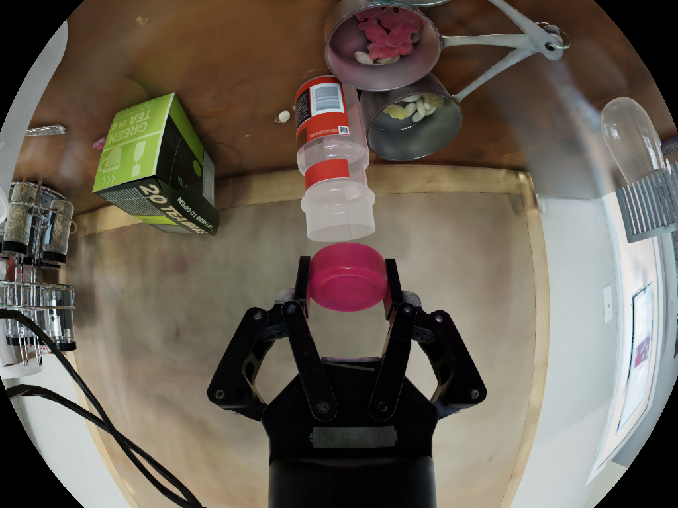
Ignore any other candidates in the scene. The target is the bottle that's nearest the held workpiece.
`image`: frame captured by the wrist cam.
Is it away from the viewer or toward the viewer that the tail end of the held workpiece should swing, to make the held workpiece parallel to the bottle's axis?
Away
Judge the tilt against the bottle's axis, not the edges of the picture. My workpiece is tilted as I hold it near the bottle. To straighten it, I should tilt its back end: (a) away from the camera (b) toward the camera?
a
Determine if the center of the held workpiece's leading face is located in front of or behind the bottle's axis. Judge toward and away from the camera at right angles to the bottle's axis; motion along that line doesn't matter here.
Behind
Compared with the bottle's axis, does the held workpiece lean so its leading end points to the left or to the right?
Right
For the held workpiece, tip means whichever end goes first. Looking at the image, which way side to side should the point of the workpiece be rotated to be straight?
Left
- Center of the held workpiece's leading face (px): (347, 269)
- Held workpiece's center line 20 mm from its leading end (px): (347, 293)
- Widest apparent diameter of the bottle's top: 71 px
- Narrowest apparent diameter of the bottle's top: 24 px
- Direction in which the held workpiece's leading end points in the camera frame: [0.01, -0.73, 0.68]
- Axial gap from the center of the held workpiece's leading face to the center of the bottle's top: 41.1 mm
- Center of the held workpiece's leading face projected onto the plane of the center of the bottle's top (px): (341, 212)
